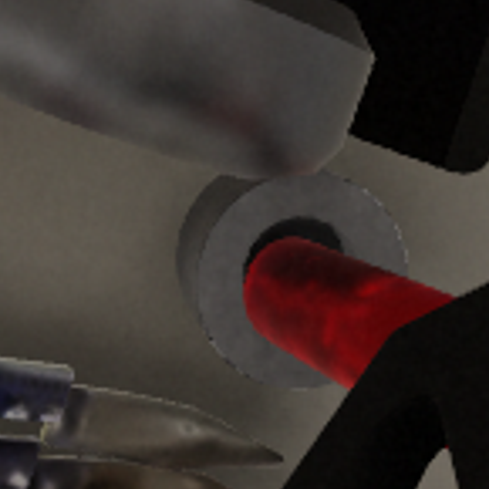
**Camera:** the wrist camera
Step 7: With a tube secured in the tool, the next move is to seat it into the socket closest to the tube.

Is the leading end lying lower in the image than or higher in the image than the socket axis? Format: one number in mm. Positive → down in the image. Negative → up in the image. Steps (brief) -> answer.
Leading end at (290, 291), socket at (304, 280)
Gap along the axis ≈ 29.9 mm
Pushed straight in, it lands at (247, 249)
Its miss has a component of 33.5 px up in the image
Scale that way ≈ 7.15 px/mm
Offset = 33.5 / 7.15 = 4.7 mm
Final answer: -4.7
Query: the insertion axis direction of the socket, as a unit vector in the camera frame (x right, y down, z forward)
[-0.23, 0.00, 0.97]
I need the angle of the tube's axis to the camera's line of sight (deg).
24
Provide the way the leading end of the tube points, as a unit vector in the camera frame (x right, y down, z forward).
[-0.41, 0.02, 0.91]
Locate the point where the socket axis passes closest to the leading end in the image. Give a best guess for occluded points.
(354, 326)
